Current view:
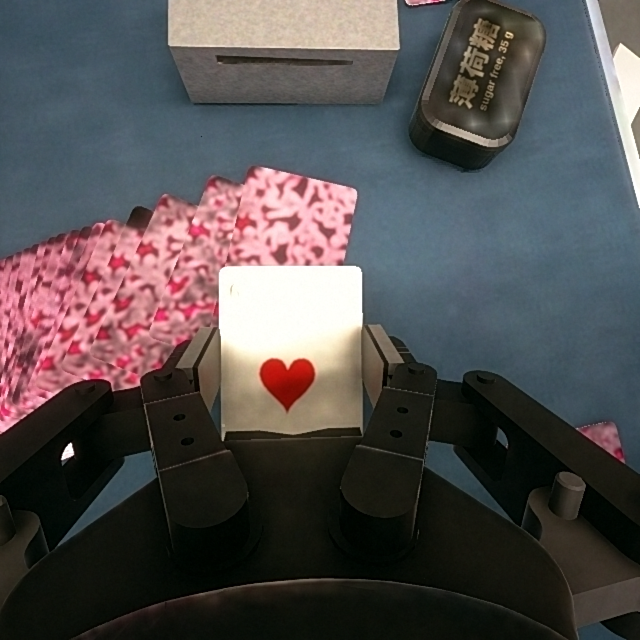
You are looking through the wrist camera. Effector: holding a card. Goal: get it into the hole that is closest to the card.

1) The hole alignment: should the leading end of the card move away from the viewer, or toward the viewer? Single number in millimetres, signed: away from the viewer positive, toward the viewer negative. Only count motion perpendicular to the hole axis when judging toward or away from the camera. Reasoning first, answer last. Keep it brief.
Leading end at (291, 266), hole at (285, 62)
Gap along the axis ≈ 95.7 mm
Pushed straight in, it lands at (285, 43)
Its miss has a component of 18.4 px toward the viewer
Scale that way ≈ 1.78 px/mm
Offset = 18.4 / 1.78 = 10.3 mm
Answer: 10.3
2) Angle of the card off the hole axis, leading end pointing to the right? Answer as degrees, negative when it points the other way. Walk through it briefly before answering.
Leading end at (291, 266)
50 mm back along its center line: (292, 391)
If it were straight, that would be at (294, 394)
The difference has a component of 1.7 px to the left
At about 2.56 px/mm, that's 1.7 / 2.56 = 0.7 mm
Its back end leans asin(0.7 / 50) = 1° that way, so its leading end points to the right
Answer: 1
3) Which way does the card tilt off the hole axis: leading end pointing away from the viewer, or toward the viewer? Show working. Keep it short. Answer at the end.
If it were straight, the card would be seen about 76° from end-on
It's seen about 84° from end-on
Its back end leans 84 - 76 = 8° away from the viewer, so its leading end points toward the viewer
Answer: toward
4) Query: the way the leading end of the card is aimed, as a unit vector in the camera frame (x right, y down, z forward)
[-0.01, -1.00, -0.04]
